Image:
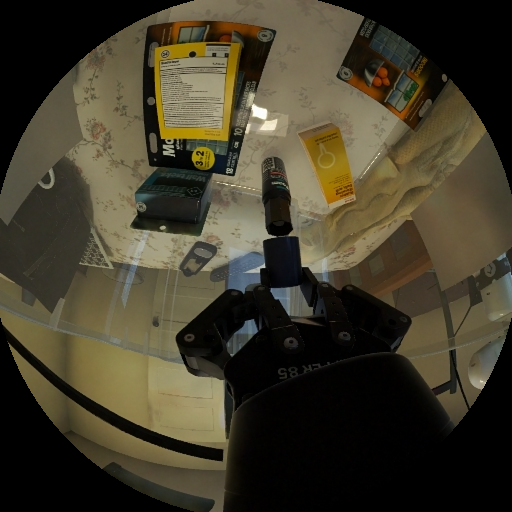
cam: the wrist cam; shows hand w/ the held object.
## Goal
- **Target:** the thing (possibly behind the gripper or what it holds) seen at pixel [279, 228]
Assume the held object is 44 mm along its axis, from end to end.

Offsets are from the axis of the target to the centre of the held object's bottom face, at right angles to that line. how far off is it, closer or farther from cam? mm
closer, 5.9 mm
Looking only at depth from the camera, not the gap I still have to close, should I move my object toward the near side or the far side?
Toward the far side.
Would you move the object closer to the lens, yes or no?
No
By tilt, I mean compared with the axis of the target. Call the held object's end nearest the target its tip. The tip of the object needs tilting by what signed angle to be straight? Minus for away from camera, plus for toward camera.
-26°
